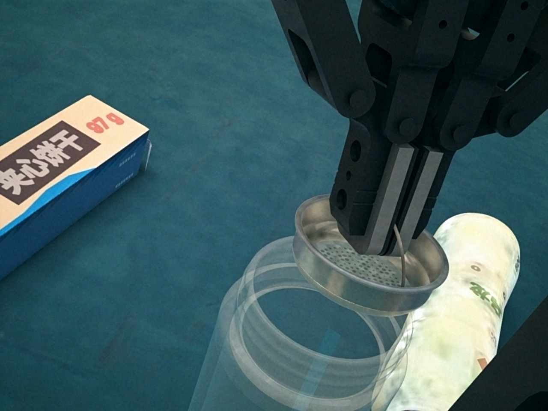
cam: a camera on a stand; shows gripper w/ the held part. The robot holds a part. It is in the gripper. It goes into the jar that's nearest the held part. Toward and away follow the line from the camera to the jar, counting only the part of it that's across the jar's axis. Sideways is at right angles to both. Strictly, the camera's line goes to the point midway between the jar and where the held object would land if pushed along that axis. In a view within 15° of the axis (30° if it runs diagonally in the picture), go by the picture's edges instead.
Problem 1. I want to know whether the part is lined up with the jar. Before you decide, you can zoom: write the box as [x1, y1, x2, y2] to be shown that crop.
[190, 121, 480, 411]
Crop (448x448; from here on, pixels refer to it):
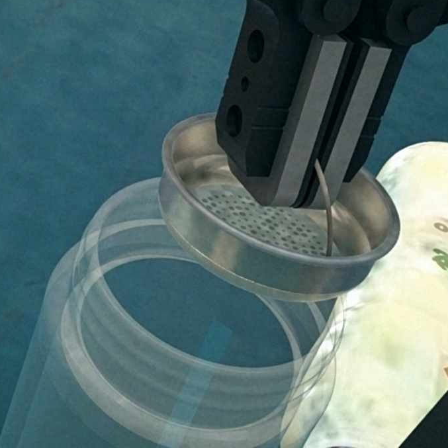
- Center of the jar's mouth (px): (219, 267)

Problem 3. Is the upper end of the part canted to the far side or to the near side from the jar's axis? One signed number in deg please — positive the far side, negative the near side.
9

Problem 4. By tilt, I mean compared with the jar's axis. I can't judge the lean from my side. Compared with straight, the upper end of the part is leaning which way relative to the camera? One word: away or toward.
away
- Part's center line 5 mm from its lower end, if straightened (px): (265, 223)

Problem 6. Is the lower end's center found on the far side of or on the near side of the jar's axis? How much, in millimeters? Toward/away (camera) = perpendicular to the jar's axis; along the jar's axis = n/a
3.5 mm to the far side

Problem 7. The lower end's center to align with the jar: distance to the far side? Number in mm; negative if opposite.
-3.5
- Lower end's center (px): (257, 239)
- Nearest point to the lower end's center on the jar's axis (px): (231, 239)
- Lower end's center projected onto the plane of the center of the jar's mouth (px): (245, 267)
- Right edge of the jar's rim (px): (335, 319)
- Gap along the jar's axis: 8.4 mm
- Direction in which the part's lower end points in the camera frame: [-0.29, 0.82, 0.49]
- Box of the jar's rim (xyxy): [99, 182, 337, 365]
